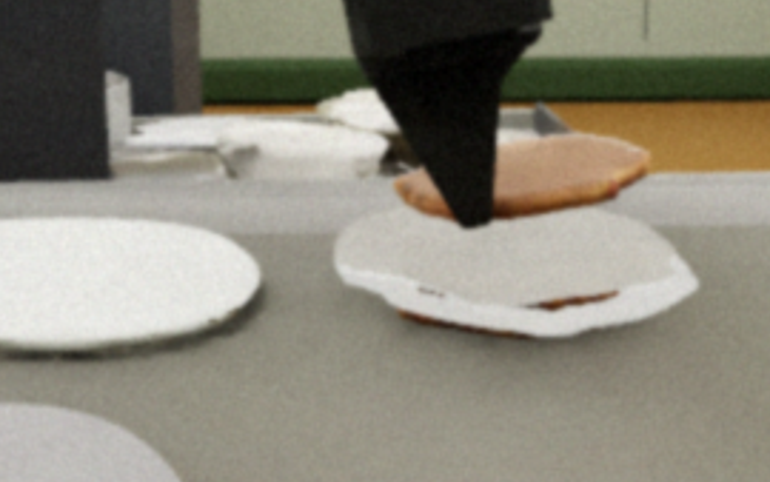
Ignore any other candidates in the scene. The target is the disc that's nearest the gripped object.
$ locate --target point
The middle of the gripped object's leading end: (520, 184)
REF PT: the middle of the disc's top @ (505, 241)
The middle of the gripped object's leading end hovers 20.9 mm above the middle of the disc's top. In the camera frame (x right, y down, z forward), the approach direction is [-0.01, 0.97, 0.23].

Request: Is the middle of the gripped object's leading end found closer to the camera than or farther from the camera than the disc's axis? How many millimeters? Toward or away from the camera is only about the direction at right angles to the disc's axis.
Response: Can't tell exactly from this view: somewhere between 5.0 mm closer and 10.0 mm farther. A closer look or another angle would help.
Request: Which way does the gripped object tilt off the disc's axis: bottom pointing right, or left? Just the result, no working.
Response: right
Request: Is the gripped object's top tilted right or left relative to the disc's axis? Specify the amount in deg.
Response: left, 10 deg
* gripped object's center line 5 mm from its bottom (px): (518, 172)
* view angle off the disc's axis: 72 deg
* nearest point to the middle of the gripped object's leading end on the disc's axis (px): (506, 188)
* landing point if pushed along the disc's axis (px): (519, 236)
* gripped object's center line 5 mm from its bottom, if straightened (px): (521, 171)
